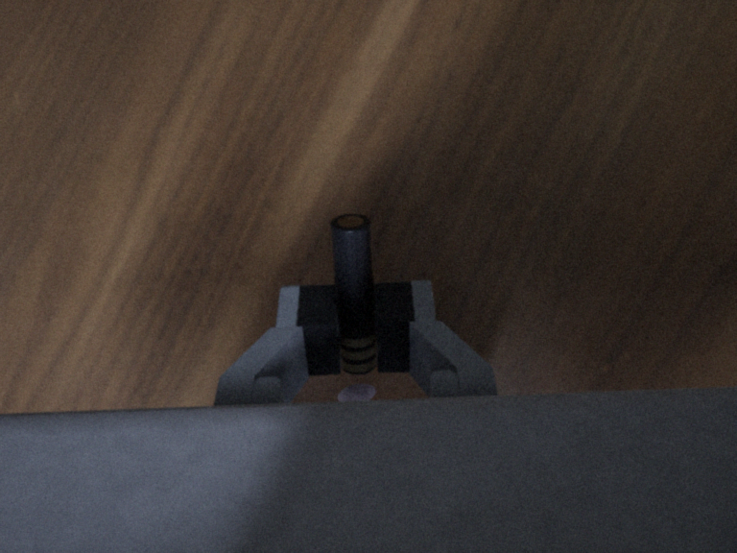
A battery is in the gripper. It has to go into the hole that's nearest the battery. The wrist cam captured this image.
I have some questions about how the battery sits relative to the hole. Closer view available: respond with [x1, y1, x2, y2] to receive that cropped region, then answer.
[230, 250, 470, 490]
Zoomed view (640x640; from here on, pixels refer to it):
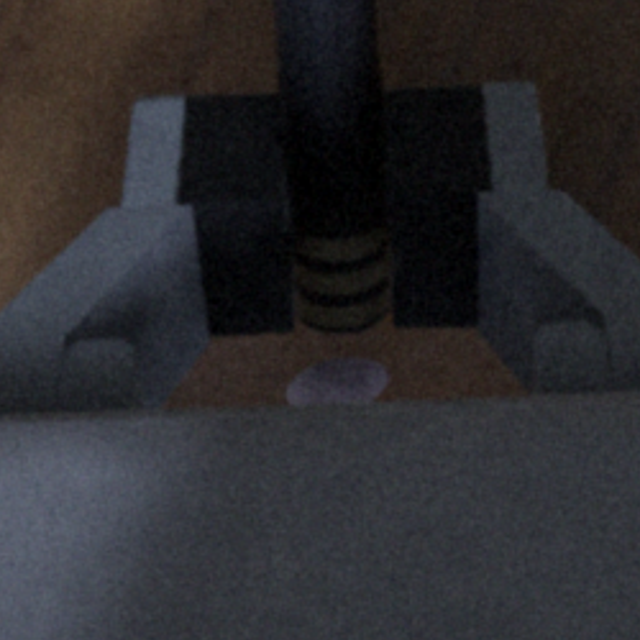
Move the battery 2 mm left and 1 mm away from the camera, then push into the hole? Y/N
No. Tilt the battery's tail end 7° left and 8° away from the camera, pivoting on its leading end. Then make that move, and guide it straight in.
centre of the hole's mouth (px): (337, 385)
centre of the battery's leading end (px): (343, 313)
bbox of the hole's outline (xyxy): [286, 357, 388, 414]
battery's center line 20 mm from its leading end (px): (333, 150)
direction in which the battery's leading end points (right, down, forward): [0.04, 0.87, 0.50]
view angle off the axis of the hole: 59°
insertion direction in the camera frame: [0.18, 0.91, 0.37]
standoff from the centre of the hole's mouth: 9 mm
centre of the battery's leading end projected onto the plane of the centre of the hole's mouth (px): (358, 384)
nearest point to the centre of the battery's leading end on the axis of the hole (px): (322, 314)
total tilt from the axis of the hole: 11°
